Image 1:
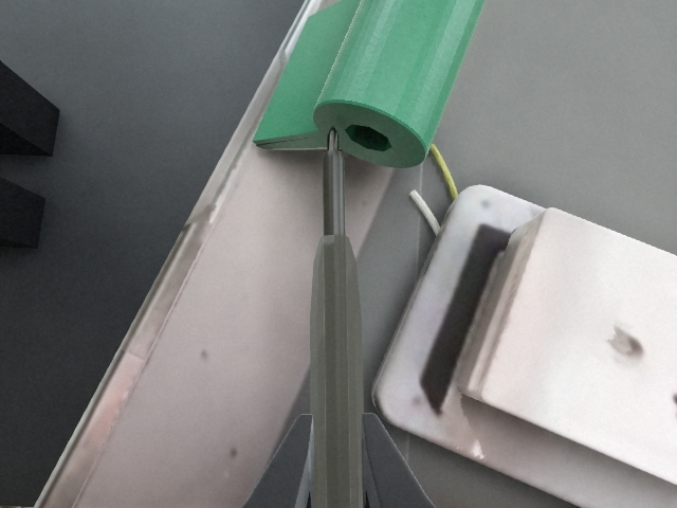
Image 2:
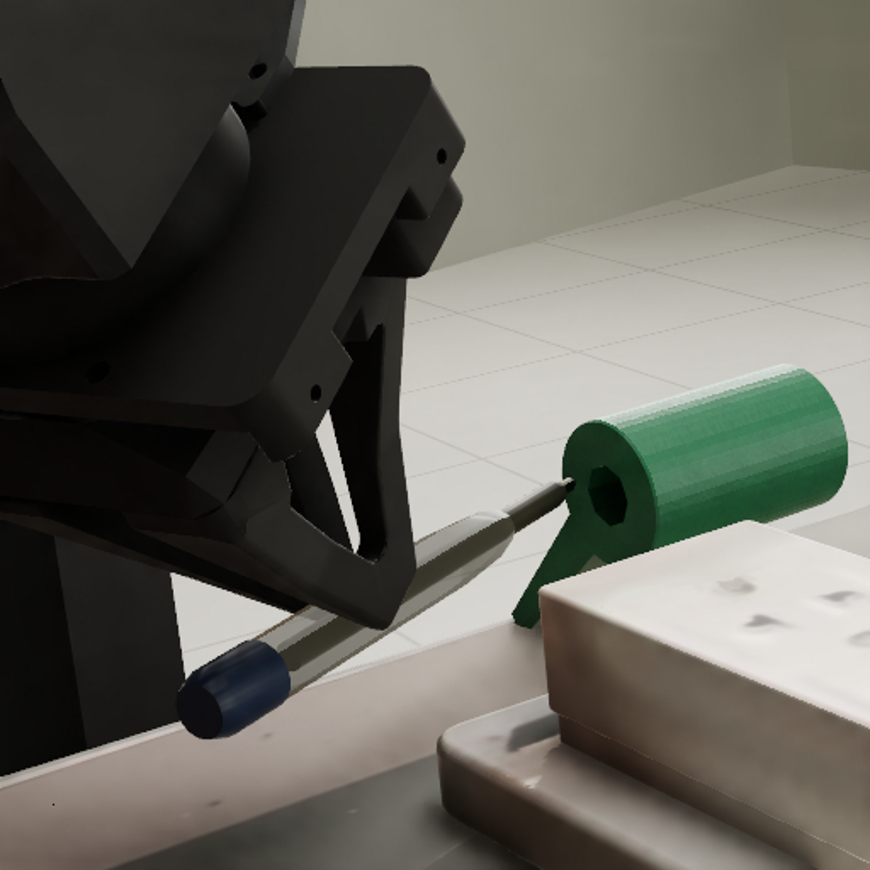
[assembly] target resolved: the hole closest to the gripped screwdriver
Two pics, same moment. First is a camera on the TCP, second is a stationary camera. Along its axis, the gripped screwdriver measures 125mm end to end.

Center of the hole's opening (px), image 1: [368, 138]
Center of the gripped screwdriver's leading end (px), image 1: [332, 124]
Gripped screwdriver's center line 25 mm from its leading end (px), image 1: [334, 218]
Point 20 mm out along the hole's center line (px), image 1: [340, 207]
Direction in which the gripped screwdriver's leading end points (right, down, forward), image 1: [-0.02, -0.98, 0.17]
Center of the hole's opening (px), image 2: [607, 495]
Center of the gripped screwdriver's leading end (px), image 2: [576, 479]
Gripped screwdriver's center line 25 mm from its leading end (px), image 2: [513, 518]
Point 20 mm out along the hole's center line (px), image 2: [528, 520]
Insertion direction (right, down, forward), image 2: [0.82, -0.24, 0.51]
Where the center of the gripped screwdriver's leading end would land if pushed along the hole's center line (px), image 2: [577, 479]
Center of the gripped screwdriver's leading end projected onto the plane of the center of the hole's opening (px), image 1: [333, 122]

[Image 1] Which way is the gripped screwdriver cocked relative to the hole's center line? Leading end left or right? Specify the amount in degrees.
22° left

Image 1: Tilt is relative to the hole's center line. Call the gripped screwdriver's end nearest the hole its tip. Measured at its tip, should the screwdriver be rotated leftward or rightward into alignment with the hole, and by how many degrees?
Rightward, 22°

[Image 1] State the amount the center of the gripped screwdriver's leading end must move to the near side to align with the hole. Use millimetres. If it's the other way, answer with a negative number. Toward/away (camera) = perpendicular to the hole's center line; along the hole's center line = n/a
-0.1

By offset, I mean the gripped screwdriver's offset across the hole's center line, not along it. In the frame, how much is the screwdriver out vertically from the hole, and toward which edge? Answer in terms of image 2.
5.1 mm, toward the top edge

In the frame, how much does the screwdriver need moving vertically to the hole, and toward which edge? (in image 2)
5.1 mm, toward the bottom edge

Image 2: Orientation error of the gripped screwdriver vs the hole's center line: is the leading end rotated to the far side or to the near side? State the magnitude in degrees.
21° to the far side

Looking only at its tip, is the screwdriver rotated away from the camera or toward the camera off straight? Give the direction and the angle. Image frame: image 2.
Away from the camera, 21°

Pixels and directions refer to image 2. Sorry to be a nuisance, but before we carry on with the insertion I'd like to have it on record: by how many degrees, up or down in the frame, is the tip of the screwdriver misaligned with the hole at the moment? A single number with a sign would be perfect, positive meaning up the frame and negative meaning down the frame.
+8°

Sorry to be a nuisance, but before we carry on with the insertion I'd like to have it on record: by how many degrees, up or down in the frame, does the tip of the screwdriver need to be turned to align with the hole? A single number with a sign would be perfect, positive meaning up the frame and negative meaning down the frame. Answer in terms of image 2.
-8°
